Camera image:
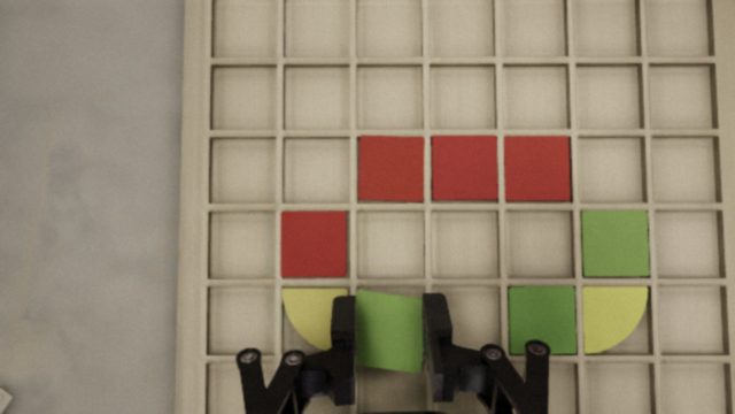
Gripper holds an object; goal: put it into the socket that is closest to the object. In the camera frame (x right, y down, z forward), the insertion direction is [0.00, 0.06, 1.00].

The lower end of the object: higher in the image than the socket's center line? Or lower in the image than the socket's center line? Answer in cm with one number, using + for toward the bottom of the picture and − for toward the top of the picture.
0.09

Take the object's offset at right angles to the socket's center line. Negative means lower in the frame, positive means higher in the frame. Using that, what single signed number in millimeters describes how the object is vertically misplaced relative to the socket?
-0.9 mm

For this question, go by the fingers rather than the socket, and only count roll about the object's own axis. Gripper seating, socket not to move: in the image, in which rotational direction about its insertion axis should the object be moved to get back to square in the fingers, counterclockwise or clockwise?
Counterclockwise

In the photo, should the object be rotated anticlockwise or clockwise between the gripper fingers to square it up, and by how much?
It should be rotated 9° anticlockwise between the fingers.

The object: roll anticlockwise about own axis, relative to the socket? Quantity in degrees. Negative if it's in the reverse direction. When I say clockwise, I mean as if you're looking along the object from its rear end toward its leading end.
-8

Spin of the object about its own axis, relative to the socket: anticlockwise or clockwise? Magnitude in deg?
clockwise, 8°
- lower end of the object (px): (388, 329)
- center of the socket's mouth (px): (391, 320)
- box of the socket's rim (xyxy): [356, 285, 426, 355]
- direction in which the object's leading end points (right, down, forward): [0.01, 0.04, 1.00]
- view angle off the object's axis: 12°
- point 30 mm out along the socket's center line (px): (395, 335)
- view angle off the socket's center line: 9°

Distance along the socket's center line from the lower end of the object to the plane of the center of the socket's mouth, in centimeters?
Hard to tell when looking along the axis: probably 1.20 to 3.30 cm. A look from the side would help.
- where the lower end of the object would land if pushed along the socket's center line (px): (386, 322)
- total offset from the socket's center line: 0.20 cm
